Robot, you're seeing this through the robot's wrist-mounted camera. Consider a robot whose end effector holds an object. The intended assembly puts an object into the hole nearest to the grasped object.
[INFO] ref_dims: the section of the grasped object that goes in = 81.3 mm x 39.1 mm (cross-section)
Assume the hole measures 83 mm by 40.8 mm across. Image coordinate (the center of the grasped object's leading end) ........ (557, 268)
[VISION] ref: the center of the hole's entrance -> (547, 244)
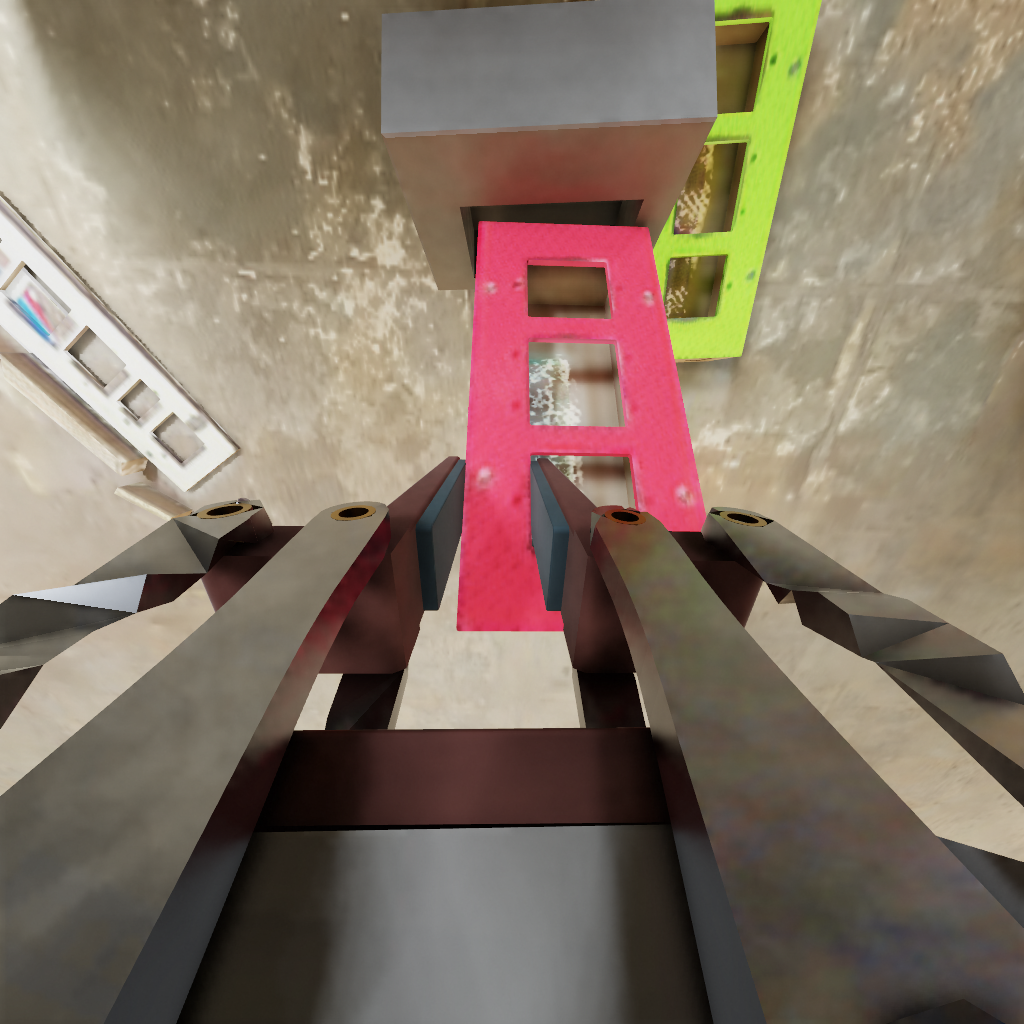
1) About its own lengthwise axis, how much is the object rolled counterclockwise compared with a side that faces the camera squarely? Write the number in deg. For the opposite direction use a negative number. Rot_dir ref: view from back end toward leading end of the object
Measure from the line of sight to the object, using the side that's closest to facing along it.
-13.2

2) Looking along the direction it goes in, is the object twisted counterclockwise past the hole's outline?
No.

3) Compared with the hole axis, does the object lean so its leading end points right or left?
left

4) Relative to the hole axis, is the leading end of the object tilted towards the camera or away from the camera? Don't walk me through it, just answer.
away

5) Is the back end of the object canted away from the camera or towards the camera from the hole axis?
towards

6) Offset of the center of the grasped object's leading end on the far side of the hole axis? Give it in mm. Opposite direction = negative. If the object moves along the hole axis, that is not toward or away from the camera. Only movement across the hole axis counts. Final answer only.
7

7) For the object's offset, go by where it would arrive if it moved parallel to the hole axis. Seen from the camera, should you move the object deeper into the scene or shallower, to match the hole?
Shallower
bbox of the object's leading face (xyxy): [478, 221, 648, 304]
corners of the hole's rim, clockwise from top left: (459, 206), (644, 199), (615, 273), (473, 278)
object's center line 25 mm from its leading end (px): (559, 302)
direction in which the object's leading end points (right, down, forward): [0.00, -0.95, 0.30]
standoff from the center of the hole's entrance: 8 mm
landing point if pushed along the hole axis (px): (557, 254)
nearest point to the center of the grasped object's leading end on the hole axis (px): (547, 258)
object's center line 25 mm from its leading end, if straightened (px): (557, 313)
